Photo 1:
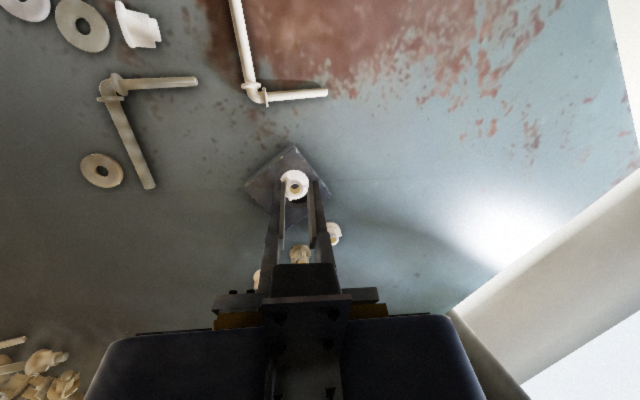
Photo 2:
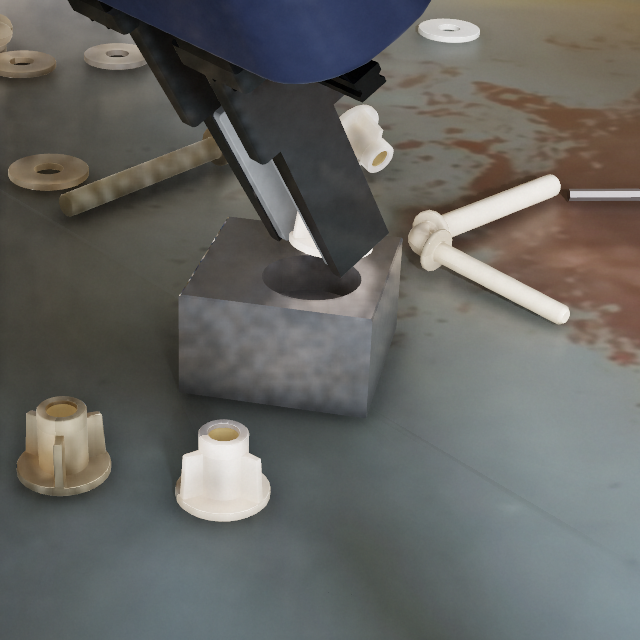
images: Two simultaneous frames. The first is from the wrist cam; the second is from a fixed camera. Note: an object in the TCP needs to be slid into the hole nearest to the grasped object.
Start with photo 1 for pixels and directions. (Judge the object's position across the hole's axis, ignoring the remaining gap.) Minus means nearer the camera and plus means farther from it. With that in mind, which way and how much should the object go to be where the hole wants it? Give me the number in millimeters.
+10.7 mm
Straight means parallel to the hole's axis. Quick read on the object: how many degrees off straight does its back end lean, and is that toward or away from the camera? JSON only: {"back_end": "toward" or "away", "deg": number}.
{"back_end": "toward", "deg": 7}
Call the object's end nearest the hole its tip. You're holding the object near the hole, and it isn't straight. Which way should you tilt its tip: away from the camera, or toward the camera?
toward
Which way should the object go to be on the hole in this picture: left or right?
right
